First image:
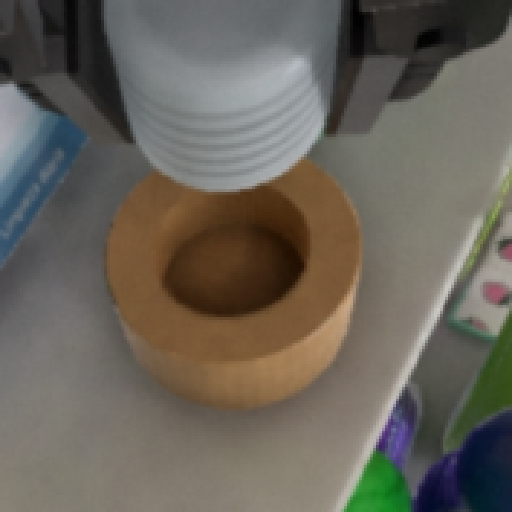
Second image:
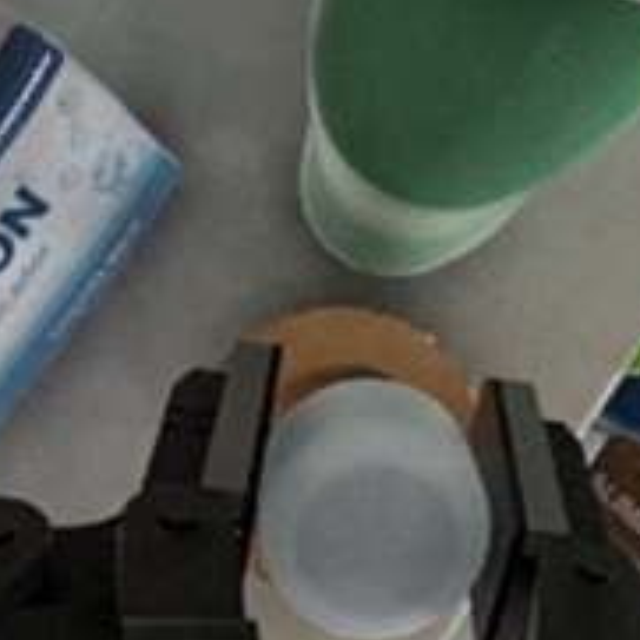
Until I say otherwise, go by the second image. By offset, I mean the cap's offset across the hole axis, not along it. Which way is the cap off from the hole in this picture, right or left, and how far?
Right, 2 mm
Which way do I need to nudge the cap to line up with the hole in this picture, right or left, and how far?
Left, 2 mm
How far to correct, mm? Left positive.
2 mm
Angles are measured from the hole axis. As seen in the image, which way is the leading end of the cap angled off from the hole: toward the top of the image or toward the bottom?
top
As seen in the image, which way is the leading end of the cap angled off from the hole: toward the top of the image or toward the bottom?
top
